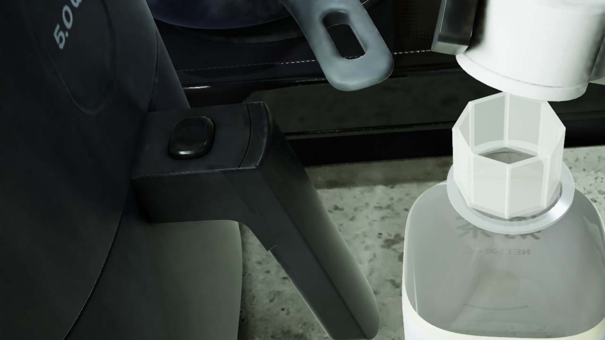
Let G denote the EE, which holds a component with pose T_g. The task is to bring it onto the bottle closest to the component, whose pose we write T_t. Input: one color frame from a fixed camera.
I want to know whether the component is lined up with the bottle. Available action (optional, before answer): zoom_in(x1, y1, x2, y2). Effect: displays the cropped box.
zoom_in(290, 0, 590, 300)
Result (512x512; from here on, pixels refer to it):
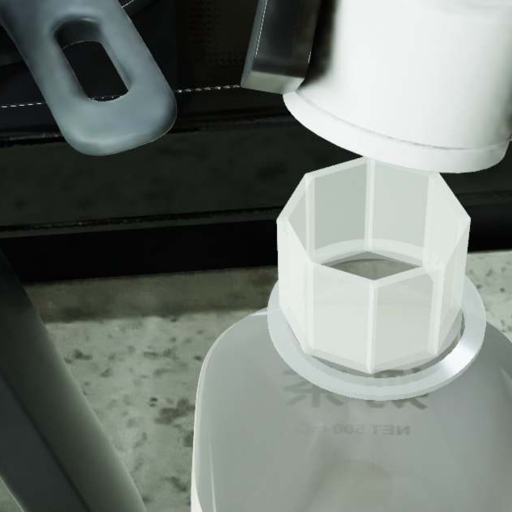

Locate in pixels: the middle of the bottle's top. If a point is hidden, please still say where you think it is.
[371, 217]

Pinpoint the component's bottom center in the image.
[392, 122]

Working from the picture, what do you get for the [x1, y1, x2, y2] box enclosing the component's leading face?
[281, 74, 504, 177]

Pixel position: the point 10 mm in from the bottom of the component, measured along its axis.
[412, 56]

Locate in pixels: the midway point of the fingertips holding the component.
[409, 117]

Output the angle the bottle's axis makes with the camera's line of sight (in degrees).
45

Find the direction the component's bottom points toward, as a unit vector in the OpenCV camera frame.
[-0.14, 0.84, 0.53]

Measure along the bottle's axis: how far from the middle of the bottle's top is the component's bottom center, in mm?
9.8 mm

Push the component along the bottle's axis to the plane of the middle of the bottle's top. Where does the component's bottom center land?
[390, 173]

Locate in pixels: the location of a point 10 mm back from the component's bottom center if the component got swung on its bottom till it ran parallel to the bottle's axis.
[394, 66]

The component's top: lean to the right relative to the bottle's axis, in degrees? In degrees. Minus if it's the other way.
14

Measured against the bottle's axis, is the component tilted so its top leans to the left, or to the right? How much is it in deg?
14° right

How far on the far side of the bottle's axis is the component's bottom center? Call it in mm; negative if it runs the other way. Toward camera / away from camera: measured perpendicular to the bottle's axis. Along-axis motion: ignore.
9.1

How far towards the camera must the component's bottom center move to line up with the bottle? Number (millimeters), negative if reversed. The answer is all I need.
9.1

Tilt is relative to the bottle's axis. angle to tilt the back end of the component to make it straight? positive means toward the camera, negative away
+18°

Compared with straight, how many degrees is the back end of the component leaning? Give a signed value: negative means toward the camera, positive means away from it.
+18°
